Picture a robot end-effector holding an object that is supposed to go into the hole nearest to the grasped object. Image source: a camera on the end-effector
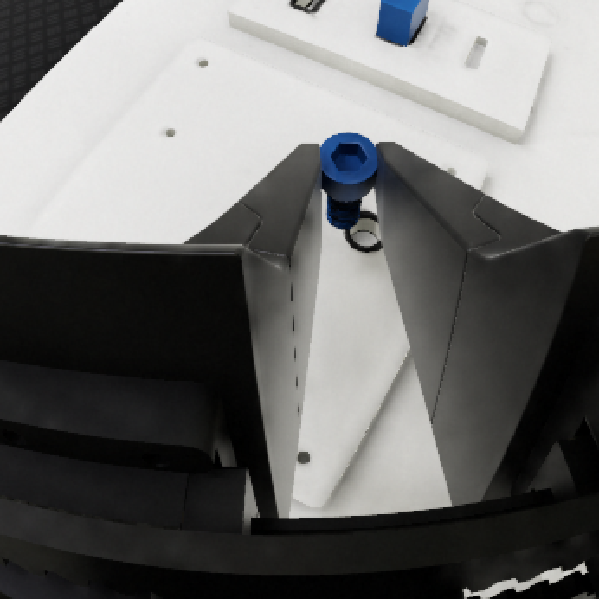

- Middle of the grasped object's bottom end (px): [342, 215]
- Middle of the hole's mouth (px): [366, 231]
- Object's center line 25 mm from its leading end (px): [348, 164]
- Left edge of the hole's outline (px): [350, 229]
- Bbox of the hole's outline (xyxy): [350, 217, 382, 246]
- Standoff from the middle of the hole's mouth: 15.0 mm
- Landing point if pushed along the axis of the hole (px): [340, 239]
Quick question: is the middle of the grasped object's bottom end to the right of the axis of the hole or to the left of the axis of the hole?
Left
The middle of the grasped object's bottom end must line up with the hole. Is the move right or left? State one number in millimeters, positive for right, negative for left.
6.7
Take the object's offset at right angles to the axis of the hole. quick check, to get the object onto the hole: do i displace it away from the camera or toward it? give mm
away from the camera, 3.6 mm
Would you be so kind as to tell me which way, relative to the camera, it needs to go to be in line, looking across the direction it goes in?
Away from the camera
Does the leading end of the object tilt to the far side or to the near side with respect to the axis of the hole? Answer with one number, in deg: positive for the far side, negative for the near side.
0.5
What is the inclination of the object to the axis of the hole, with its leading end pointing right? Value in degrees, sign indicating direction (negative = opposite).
0.1
